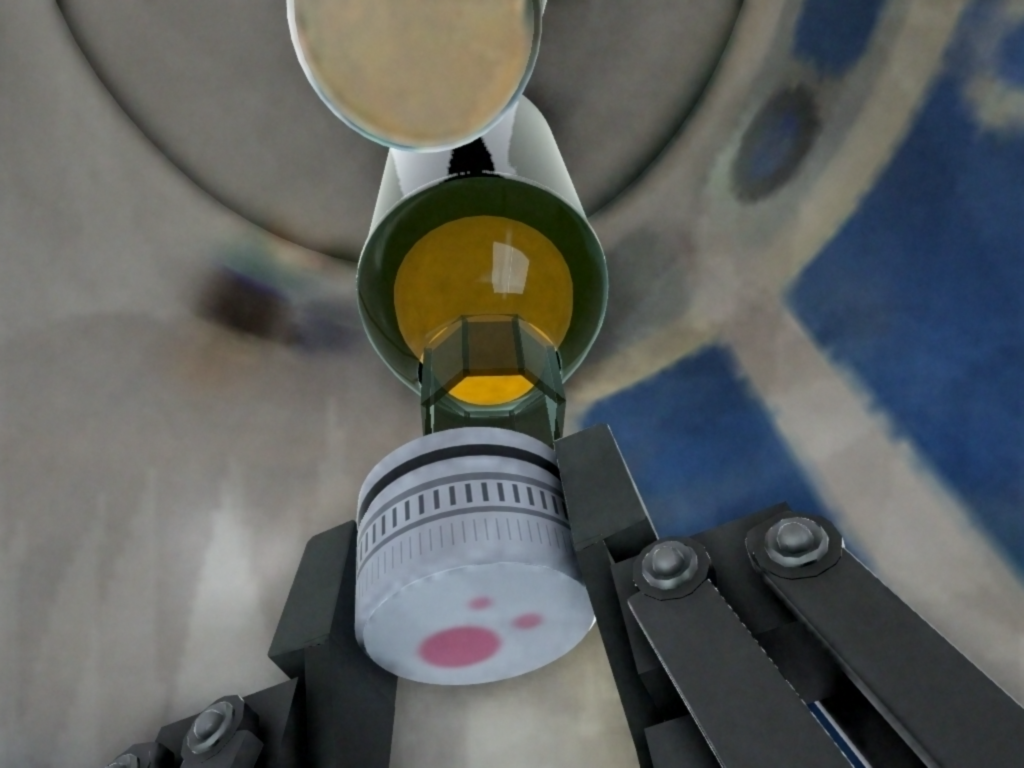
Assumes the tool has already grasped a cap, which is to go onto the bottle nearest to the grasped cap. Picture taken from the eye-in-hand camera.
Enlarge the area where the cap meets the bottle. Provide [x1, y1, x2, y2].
[170, 270, 600, 700]
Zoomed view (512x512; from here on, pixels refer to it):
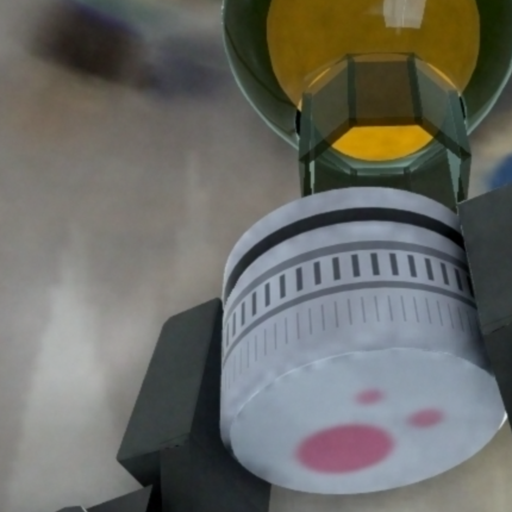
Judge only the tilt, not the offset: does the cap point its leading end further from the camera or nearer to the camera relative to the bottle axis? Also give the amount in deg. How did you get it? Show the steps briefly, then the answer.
If it were straight, the cap would be seen about 49° from end-on
It's seen about 51° from end-on
Its back end leans 51 - 49 = 2° further from the camera, so its leading end points nearer to the camera
So: 2° nearer
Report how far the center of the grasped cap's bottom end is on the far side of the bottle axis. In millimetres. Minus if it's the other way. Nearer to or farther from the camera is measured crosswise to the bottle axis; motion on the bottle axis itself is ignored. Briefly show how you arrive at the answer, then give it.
Leading end at (354, 277), bottle at (386, 185)
Gap along the axis ≈ 15.7 mm
Pushed straight on, it lands at (352, 185)
Its miss has a component of 1.1 px nearer to the camera
Scale that way ≈ 5.7 px/mm
Offset = 1.1 / 5.7 = 0.2 mm
So: -0.2
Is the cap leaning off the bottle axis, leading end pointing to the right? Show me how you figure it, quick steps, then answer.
Leading end at (354, 277)
10 mm back along its center line: (362, 353)
If it were straight, that would be at (355, 351)
The difference has a component of 7.3 px to the right
At about 9.62 px/mm, that's 7.3 / 9.62 = 0.8 mm
Its back end leans asin(0.8 / 10) = 5° that way, so its leading end points to the left
So: no
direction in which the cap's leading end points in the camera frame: [-0.14, -0.65, 0.75]
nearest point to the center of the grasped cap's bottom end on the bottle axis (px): (391, 277)
